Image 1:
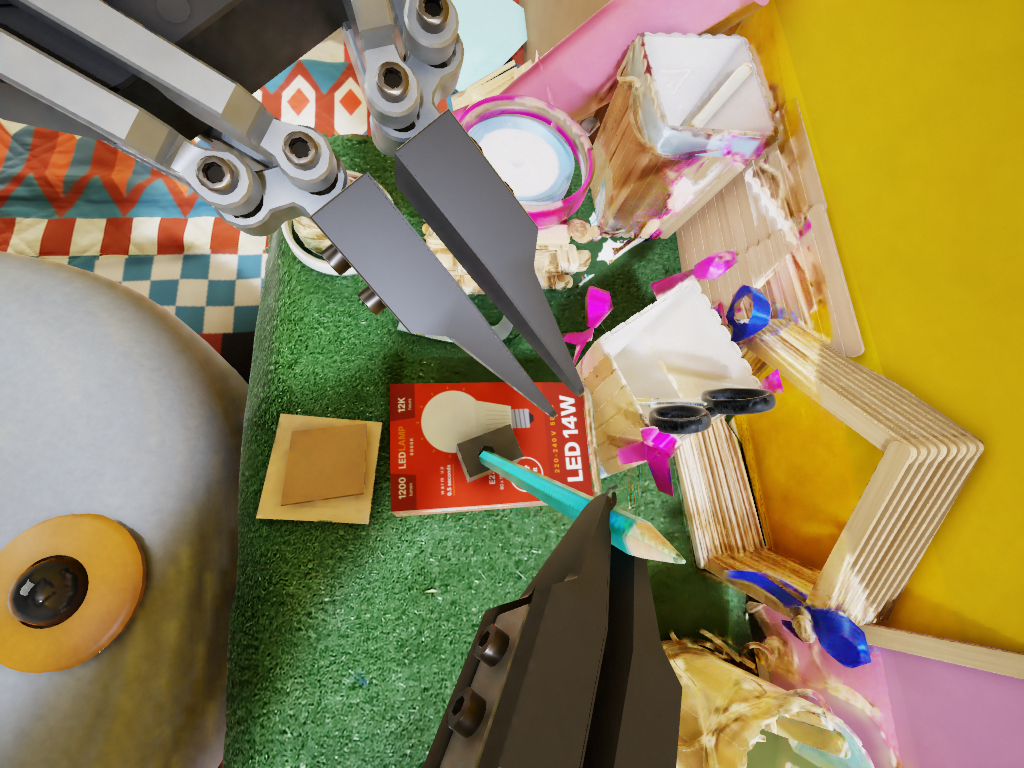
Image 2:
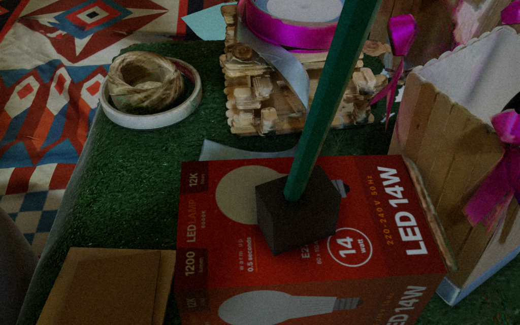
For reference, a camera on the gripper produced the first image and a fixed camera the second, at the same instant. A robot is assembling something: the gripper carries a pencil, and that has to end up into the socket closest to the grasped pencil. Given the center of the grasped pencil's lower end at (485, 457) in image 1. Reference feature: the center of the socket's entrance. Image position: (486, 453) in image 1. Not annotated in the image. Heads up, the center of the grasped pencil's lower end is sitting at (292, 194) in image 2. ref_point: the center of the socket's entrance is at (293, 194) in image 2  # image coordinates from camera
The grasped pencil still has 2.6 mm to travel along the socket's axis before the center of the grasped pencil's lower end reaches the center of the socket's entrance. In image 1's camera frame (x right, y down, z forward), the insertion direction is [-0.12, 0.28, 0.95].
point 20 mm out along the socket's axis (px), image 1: (489, 448)
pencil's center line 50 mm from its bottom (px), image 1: (508, 469)
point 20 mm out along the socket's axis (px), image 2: (294, 161)
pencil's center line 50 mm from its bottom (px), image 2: (318, 124)
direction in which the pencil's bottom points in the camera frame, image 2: [-0.09, 0.49, 0.86]
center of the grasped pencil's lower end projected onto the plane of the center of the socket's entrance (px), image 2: (292, 198)
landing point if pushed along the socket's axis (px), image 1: (485, 458)
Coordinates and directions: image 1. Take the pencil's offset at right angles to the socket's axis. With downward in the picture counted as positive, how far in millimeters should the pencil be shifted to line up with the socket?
-2 mm
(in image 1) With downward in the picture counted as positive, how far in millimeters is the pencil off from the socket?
+2 mm
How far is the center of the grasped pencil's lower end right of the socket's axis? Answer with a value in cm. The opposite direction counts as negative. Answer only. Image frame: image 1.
-0.1
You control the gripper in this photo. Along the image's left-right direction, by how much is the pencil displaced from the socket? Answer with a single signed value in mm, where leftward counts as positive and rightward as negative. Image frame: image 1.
+1 mm
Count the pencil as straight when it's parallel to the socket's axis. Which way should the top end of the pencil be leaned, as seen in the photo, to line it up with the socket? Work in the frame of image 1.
Left
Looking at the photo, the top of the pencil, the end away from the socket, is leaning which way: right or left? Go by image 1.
right
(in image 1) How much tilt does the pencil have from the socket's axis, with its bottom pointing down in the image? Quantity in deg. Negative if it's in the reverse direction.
-13.3
